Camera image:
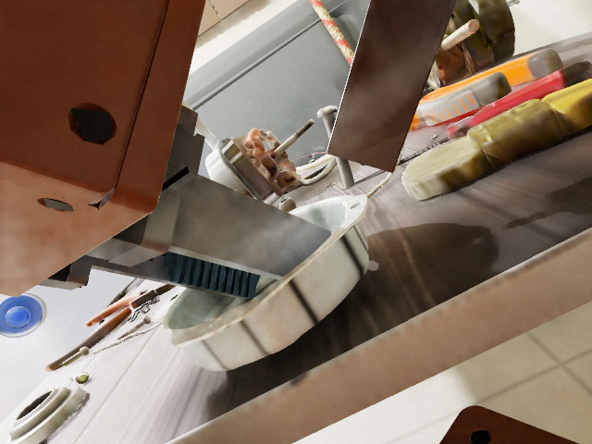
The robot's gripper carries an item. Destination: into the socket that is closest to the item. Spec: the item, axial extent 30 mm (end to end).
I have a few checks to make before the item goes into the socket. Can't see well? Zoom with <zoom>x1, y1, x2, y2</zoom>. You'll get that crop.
<zoom>290, 100, 430, 240</zoom>
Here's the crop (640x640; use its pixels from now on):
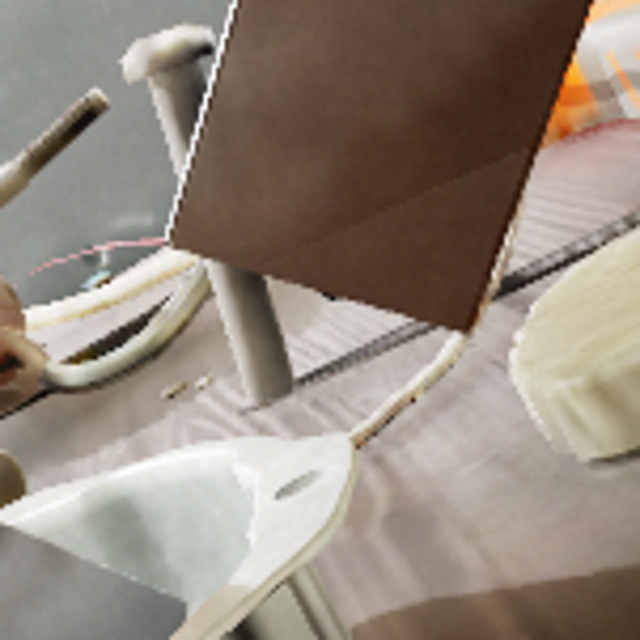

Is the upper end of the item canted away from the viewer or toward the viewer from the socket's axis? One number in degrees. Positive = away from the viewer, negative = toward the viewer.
-1.7

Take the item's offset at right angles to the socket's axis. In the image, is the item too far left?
No

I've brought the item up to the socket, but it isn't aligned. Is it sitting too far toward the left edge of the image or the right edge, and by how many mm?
The right edge, 1.9 mm

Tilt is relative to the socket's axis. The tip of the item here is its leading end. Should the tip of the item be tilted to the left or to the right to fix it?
The tip should be tilted to the right.

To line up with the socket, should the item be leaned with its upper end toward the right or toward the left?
Its upper end should be leaned toward the left.
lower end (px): (274, 397)
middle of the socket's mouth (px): (299, 484)
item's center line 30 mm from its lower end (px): (162, 35)
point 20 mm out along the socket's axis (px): (175, 273)
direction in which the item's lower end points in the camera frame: [0.33, 0.91, 0.27]
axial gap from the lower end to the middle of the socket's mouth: 6.8 mm
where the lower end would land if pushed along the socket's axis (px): (315, 467)
